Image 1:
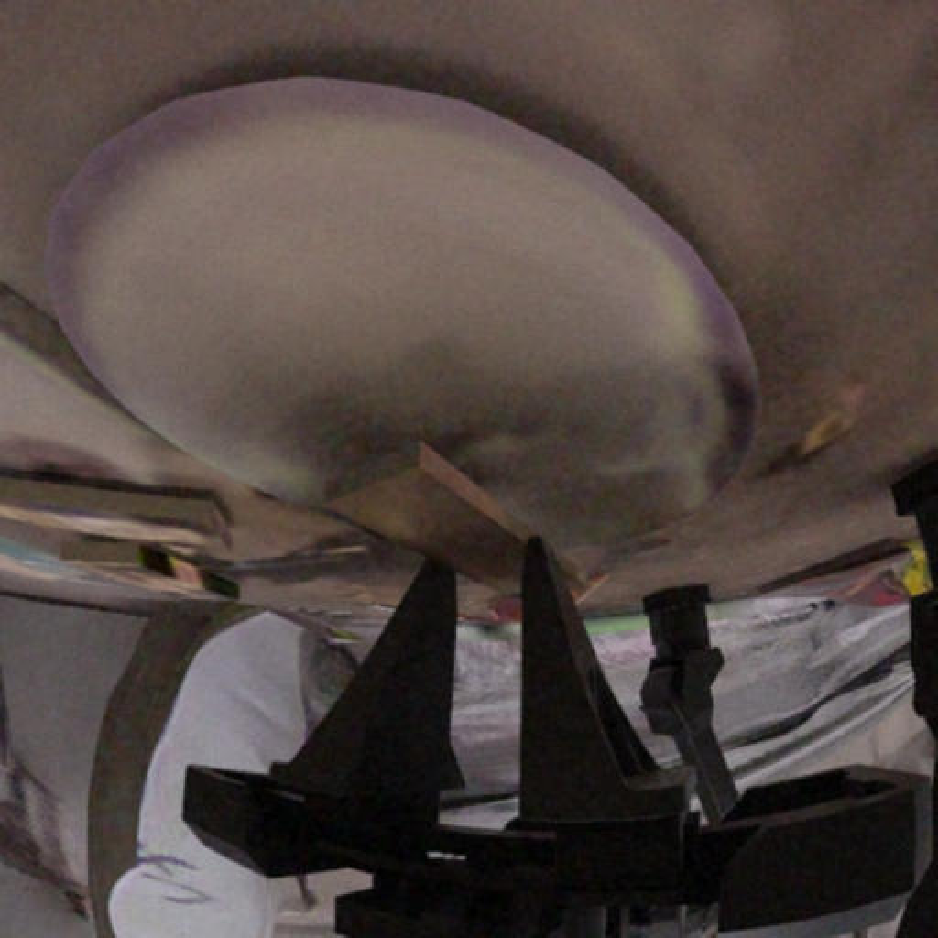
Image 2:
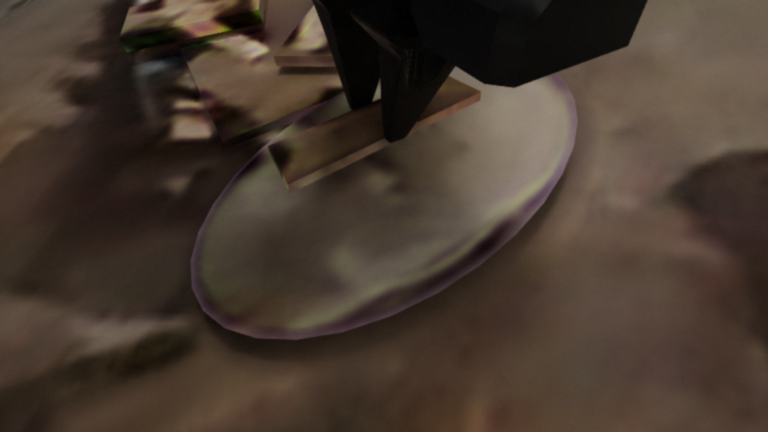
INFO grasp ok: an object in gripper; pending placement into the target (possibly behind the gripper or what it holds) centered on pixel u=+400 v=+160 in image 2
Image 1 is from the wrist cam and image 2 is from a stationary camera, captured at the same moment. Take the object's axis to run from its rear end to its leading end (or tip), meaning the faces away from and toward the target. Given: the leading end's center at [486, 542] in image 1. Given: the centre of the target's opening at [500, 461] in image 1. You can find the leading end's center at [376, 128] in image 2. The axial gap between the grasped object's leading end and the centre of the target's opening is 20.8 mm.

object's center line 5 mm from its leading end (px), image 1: [487, 558]
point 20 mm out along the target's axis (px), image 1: [506, 527]
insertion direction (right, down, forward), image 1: [-0.05, -0.91, 0.41]
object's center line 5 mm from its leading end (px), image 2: [376, 120]
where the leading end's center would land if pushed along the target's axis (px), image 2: [380, 157]
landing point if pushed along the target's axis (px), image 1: [482, 476]
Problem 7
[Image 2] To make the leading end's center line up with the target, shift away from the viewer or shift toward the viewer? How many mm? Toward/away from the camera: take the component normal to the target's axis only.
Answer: toward, 4.4 mm
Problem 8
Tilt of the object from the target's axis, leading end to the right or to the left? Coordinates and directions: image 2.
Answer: left
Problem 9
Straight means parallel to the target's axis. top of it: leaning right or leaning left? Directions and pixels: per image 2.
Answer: right
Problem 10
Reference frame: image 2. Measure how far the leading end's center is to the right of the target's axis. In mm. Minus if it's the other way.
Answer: -10.7
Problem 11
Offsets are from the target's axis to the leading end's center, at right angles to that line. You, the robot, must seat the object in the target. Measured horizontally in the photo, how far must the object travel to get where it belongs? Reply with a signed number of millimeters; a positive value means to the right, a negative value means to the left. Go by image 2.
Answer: +10.7 mm
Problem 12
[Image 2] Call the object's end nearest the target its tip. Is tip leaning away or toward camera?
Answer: toward
